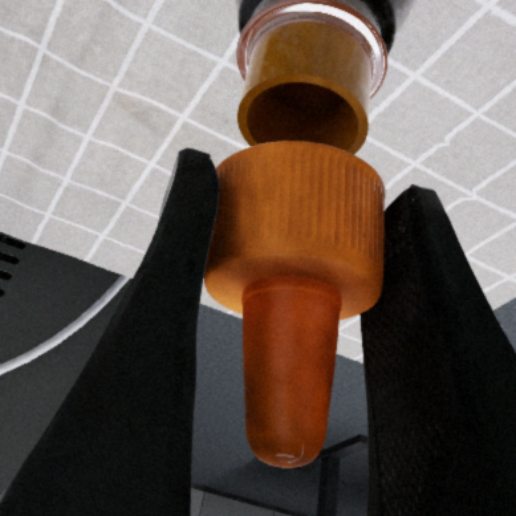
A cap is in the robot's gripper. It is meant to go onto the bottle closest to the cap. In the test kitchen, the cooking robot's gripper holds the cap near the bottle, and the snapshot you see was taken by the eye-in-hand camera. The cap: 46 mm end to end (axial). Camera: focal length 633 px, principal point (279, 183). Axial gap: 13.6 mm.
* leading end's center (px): (296, 192)
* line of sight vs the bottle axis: 44.9°
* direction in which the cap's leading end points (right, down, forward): [0.06, -0.84, 0.54]
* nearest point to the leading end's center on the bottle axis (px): (293, 179)
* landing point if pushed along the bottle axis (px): (304, 138)

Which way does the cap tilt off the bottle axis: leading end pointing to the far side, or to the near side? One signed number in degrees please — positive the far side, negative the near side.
-6.8

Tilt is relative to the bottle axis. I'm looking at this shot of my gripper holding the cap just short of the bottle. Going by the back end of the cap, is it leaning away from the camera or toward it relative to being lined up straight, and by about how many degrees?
Away from the camera, 6.8°

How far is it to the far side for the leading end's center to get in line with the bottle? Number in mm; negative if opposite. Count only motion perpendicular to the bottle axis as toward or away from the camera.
-3.4

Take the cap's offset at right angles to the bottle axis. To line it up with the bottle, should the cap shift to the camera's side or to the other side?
the camera's side

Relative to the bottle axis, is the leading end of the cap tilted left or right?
left

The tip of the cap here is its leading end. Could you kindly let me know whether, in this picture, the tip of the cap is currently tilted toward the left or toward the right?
The tip is tilted toward the left.

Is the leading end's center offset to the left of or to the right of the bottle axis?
right

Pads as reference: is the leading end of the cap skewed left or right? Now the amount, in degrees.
2.6° right
